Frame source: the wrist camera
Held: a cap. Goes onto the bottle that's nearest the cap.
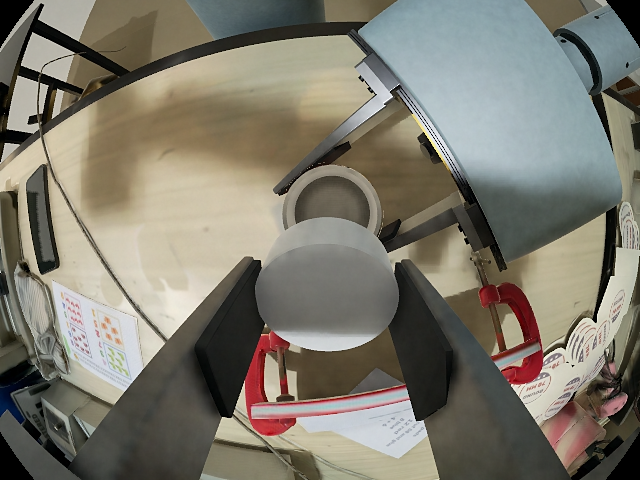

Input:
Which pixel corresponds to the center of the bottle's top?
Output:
[331, 215]
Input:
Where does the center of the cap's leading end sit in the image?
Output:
[327, 275]
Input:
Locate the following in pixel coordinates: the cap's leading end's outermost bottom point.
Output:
[327, 319]
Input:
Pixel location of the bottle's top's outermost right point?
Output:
[382, 215]
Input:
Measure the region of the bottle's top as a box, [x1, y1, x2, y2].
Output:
[281, 165, 381, 264]
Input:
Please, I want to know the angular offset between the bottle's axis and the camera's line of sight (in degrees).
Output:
1.7°
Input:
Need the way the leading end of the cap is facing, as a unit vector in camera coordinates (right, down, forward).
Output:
[0.05, -0.46, 0.88]
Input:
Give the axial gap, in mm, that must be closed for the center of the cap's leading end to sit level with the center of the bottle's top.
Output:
Unclear from nearly end-on: about 5 to 18 mm. A side view would settle it.
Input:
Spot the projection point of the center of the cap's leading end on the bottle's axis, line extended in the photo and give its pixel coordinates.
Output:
[332, 216]
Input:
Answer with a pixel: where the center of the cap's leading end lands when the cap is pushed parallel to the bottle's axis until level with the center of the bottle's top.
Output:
[328, 267]
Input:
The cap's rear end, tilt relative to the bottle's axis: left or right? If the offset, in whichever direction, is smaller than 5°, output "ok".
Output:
ok
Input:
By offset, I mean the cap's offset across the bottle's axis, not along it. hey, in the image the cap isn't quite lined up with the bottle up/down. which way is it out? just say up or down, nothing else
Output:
down
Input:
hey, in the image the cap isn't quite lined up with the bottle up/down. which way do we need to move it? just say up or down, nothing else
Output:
up
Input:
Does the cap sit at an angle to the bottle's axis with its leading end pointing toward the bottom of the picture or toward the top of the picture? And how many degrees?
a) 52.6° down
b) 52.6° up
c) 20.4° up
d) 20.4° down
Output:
c
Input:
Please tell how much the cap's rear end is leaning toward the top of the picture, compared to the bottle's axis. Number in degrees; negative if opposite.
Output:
-20.4
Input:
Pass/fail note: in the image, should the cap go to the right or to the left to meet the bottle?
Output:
To the right
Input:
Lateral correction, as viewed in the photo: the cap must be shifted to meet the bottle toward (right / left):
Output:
Right
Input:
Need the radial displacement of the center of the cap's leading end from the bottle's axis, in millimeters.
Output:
24.6 mm
